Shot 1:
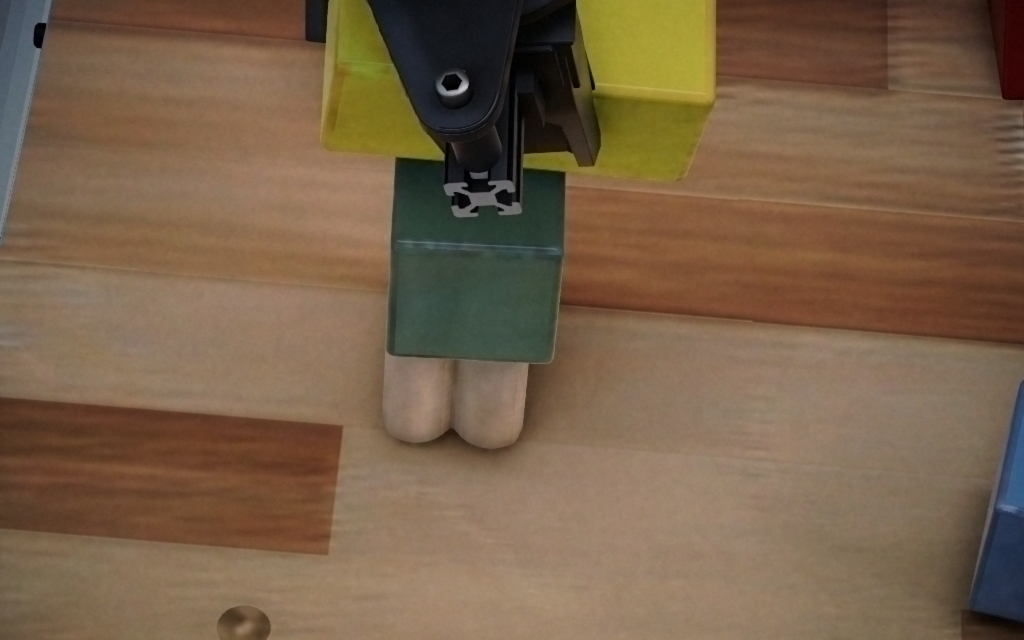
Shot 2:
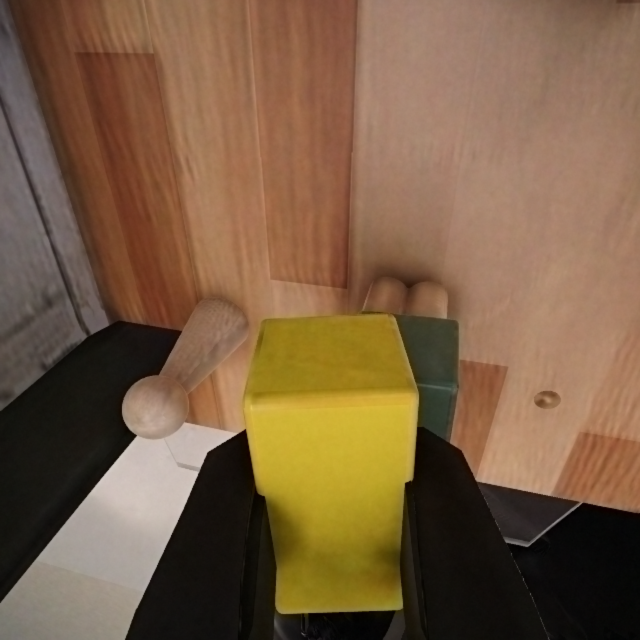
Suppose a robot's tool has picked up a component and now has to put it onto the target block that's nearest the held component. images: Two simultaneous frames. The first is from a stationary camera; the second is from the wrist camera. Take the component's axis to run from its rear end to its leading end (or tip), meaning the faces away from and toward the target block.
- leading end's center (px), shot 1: (505, 93)
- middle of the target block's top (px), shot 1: (480, 183)
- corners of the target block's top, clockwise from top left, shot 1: (397, 113), (568, 123), (565, 255), (388, 245)
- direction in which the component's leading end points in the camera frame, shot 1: [-0.13, 0.42, 0.90]
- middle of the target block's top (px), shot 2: (393, 421)
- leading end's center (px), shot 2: (332, 422)
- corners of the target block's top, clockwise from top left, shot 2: (336, 370), (460, 387), (446, 468), (337, 449)
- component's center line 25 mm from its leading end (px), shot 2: (335, 508)
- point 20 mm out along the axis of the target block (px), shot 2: (382, 487)
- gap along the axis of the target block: 6.8 mm
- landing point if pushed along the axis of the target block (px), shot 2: (338, 403)
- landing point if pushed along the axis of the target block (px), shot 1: (503, 121)

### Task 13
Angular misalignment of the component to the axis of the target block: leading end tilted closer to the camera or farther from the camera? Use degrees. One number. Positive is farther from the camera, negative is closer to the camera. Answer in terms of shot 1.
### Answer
+15

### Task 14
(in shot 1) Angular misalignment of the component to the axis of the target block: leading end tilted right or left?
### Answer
left

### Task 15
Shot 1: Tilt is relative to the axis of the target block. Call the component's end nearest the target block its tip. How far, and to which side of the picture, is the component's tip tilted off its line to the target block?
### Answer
5° to the left

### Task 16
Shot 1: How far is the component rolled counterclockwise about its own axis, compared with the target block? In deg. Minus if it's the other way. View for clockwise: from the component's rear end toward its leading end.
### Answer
+1

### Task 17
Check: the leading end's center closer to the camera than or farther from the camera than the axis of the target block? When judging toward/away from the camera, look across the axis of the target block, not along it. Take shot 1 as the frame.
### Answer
farther

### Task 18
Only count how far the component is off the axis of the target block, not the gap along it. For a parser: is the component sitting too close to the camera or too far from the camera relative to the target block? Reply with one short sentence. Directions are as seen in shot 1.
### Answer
It is too far from the camera.

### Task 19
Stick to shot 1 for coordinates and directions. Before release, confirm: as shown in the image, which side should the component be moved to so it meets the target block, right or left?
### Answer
Left

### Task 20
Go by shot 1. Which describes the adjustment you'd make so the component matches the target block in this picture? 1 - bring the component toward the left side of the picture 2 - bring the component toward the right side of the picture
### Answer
1

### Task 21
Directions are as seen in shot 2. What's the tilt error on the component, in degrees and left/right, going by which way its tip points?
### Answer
14° left

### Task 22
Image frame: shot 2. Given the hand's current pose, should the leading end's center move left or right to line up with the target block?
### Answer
right

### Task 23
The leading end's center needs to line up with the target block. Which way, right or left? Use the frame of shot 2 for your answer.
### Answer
right
